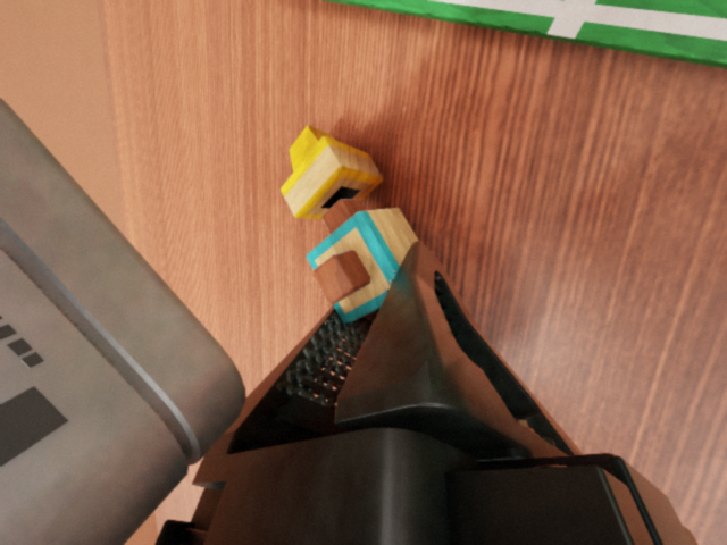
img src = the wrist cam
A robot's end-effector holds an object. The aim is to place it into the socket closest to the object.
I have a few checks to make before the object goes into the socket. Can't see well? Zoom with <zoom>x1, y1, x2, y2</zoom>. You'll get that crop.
<zoom>280, 160, 450, 330</zoom>
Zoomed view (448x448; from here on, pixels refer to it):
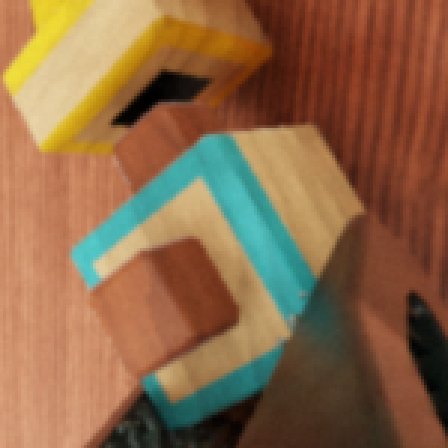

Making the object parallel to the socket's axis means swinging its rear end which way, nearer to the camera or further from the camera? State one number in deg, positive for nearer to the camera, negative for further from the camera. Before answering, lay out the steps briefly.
If it were straight, the object would be seen about 66° from end-on
It's seen about 72° from end-on
Its rear end leans 72 - 66 = 6° further from the camera, so its leading end points nearer to the camera
Answer: +6

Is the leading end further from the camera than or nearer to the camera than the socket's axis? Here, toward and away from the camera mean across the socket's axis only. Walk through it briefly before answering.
Leading end at [156, 122], socket at [162, 102]
Gap along the axis ≈ 5.9 mm
Pushed straight in, it lands at [140, 91]
Its miss has a component of 20.4 px nearer to the camera
Scale that way ≈ 2.85 px/mm
Offset = 20.4 / 2.85 = 7.2 mm
Answer: Nearer

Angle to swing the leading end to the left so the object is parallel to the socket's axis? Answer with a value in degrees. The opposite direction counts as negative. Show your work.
Leading end at [156, 122]
30 mm back along its center line: [254, 289]
If it were straight, that would be at [249, 290]
The difference has a component of 4.4 px to the right
At about 6.68 px/mm, that's 4.4 / 6.68 = 0.7 mm
Its rear end leans asin(0.7 / 30) = 1° that way, so its leading end points to the left
Answer: -1

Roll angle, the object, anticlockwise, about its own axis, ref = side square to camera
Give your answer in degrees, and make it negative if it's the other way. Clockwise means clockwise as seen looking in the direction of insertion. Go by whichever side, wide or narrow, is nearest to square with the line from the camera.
+33
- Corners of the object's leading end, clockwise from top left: [102, 150], [158, 97], [210, 95], [155, 144]
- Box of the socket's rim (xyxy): [107, 69, 215, 130]
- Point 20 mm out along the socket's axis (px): [218, 204]
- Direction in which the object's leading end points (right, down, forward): [-0.50, -0.86, 0.07]
